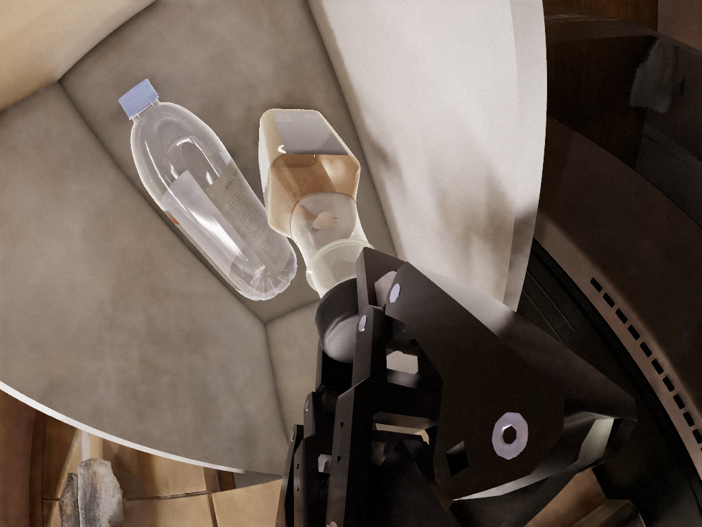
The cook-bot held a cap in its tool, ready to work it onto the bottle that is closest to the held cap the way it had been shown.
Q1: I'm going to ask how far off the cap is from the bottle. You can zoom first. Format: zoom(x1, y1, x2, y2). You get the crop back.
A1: zoom(270, 230, 430, 390)
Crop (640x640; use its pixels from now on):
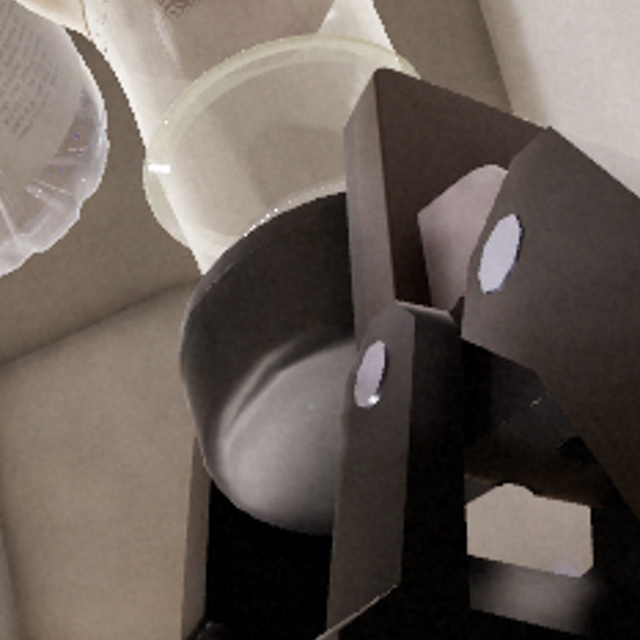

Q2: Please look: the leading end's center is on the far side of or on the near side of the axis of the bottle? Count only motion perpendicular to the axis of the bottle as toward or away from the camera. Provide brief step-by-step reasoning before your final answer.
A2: Leading end at (359, 321), bottle at (339, 267)
Gap along the axis ≈ 14.1 mm
Pushed straight on, it lands at (321, 228)
Its miss has a component of 42.9 px to the near side
Scale that way ≈ 5.24 px/mm
Offset = 42.9 / 5.24 = 8.2 mm
Final answer: Near side

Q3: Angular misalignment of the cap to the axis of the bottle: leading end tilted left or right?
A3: Right

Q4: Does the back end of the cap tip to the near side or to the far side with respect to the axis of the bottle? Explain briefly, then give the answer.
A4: If it were straight, the cap would be seen about 55° from end-on
It's seen about 49° from end-on
Its back end leans 55 - 49 = 6° to the near side, so its leading end points to the far side
Final answer: Near side

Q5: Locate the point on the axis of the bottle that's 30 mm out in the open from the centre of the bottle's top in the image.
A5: (423, 472)
